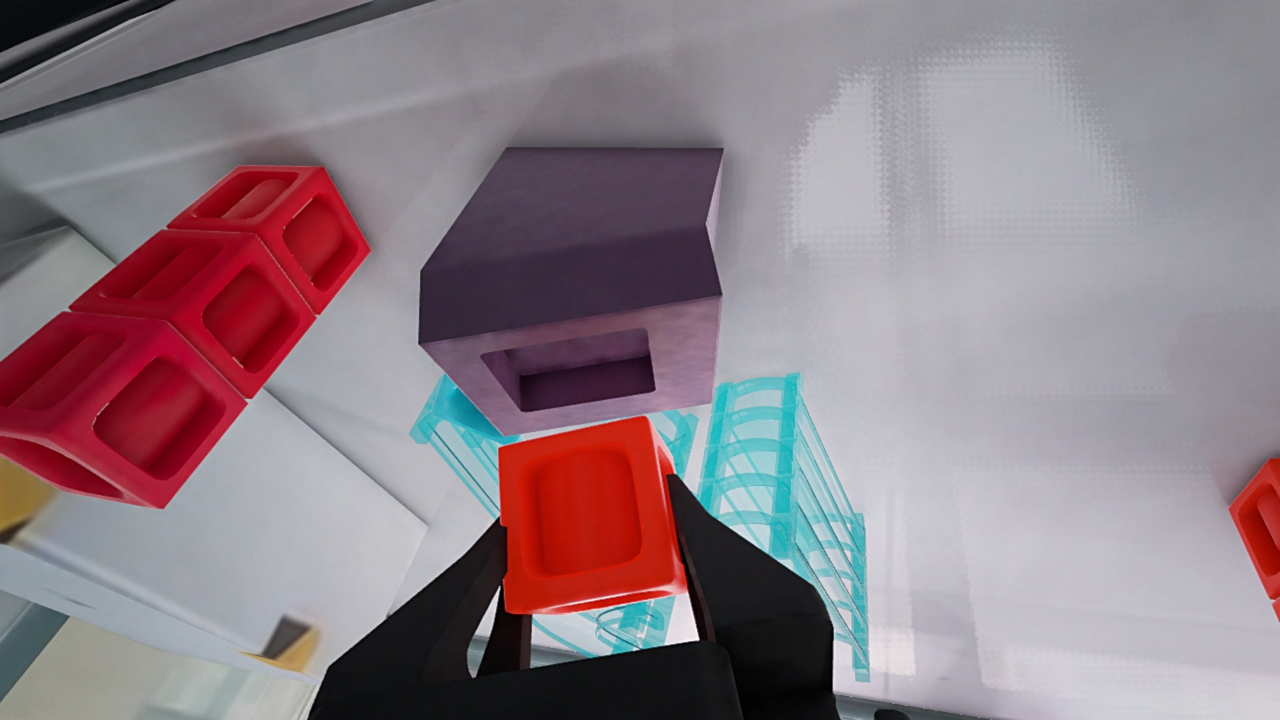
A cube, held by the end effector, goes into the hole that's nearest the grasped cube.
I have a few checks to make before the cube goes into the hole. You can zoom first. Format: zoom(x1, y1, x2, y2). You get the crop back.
zoom(290, 160, 780, 650)
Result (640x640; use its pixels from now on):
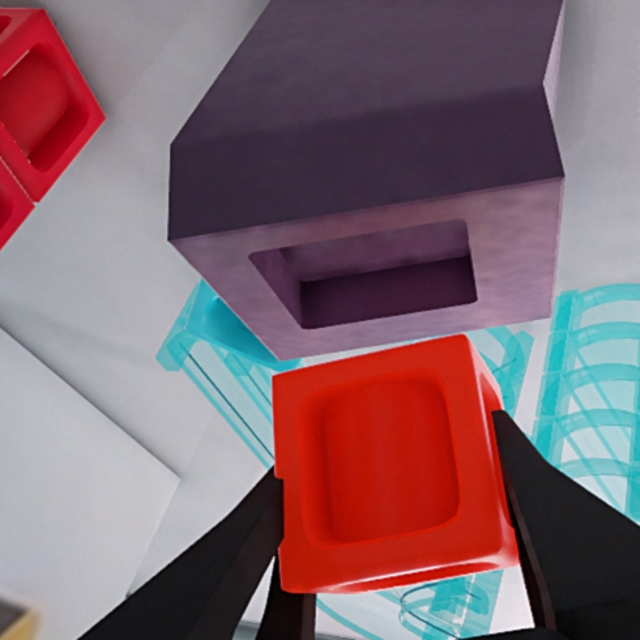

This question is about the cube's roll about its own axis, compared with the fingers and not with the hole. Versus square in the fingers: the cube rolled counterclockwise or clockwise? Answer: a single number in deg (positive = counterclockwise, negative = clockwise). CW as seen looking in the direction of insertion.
7

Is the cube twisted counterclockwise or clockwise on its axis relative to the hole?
counterclockwise

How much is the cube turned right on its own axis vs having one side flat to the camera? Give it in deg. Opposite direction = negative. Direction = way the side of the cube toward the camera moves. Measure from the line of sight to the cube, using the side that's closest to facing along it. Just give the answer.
-14

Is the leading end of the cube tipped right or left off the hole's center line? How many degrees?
1° left

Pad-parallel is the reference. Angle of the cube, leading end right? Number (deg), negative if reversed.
0

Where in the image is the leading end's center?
(394, 378)

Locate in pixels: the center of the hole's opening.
(375, 280)

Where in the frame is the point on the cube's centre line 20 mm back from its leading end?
(404, 462)

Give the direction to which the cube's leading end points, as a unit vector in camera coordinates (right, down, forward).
[-0.15, -0.89, 0.43]

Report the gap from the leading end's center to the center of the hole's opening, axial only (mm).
24.7

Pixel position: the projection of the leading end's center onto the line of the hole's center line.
(384, 376)

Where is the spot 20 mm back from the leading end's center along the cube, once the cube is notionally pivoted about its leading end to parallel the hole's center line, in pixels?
(403, 462)

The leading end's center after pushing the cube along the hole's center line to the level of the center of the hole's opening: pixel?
(384, 283)
